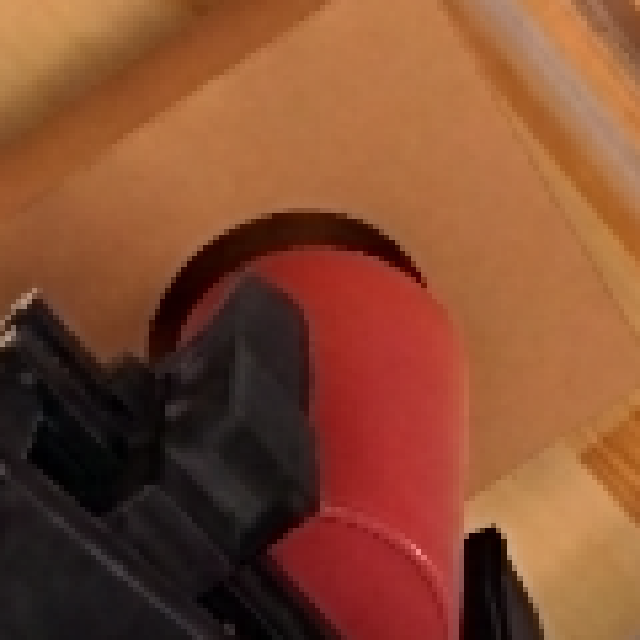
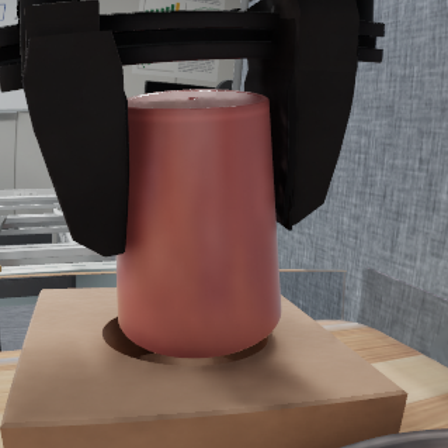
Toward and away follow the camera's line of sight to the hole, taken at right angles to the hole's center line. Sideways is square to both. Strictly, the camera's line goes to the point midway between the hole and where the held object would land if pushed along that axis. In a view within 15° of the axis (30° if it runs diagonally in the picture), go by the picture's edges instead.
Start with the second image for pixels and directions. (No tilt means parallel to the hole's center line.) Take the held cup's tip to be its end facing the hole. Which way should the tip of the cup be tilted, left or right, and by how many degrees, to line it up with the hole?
Left, 4.9 degrees
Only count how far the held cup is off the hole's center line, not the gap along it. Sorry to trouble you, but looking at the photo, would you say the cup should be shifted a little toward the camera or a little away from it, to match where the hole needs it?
toward
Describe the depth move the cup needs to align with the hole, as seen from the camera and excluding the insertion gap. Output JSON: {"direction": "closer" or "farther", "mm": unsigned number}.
{"direction": "closer", "mm": 2}
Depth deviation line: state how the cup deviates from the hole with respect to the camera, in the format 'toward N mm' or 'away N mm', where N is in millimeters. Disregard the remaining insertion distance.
away 2 mm
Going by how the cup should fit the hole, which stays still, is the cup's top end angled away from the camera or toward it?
The top end is angled 14.5 degrees toward the camera.
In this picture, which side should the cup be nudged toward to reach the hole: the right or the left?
It should be nudged toward the left.
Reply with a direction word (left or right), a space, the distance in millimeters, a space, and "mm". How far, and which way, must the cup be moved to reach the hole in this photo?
left 3 mm
